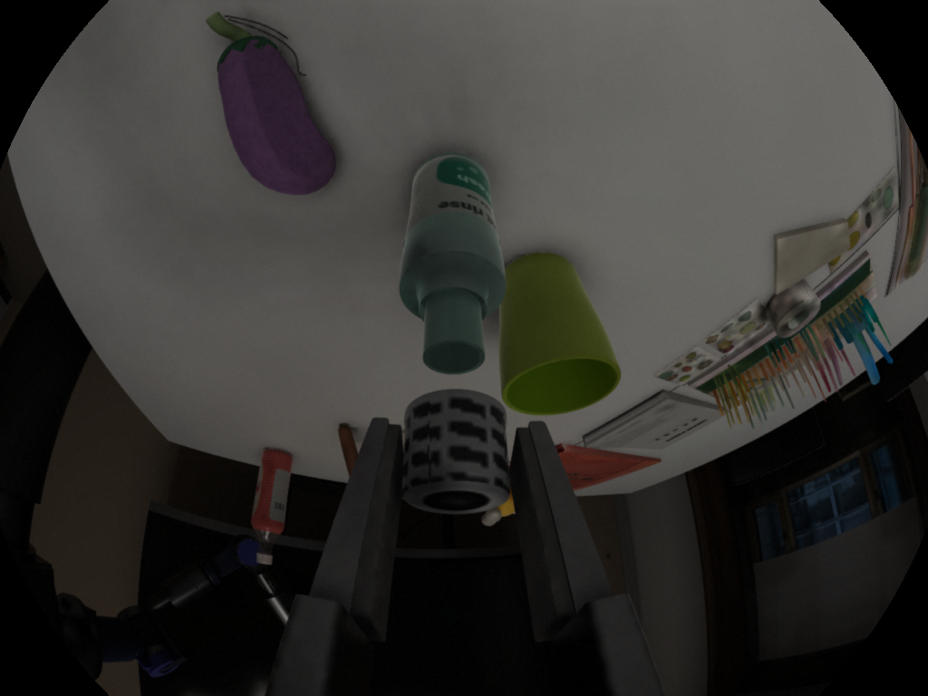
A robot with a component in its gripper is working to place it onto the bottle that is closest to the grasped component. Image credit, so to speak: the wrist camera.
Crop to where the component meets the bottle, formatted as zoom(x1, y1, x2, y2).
zoom(230, 240, 570, 580)
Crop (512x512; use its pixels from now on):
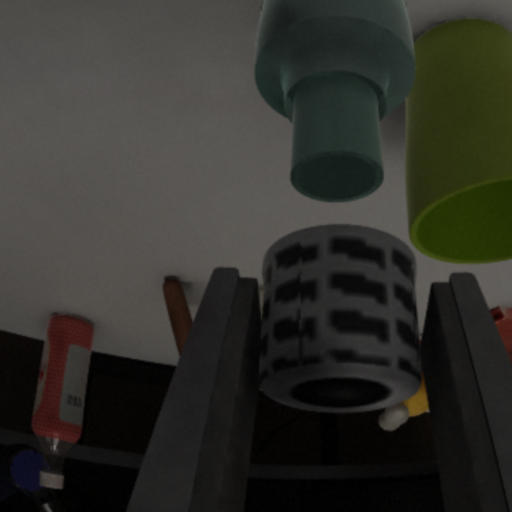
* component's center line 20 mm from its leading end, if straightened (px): (342, 379)
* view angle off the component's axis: 58°
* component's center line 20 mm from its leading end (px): (340, 374)
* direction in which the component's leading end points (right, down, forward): [-0.02, -0.72, 0.69]
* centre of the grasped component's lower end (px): (339, 269)
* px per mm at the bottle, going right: 4.7
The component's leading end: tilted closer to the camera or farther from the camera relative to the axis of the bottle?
farther
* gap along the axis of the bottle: 24.0 mm
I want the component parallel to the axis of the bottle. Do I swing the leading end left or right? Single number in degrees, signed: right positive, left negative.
-1
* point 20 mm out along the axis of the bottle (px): (338, 264)
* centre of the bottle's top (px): (337, 178)
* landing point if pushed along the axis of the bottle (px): (337, 160)
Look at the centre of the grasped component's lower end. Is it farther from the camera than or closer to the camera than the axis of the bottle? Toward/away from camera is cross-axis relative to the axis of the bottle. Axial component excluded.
closer
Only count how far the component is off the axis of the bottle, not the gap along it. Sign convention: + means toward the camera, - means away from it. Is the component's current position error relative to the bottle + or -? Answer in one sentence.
The error is +.
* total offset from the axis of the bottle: 6.8 mm
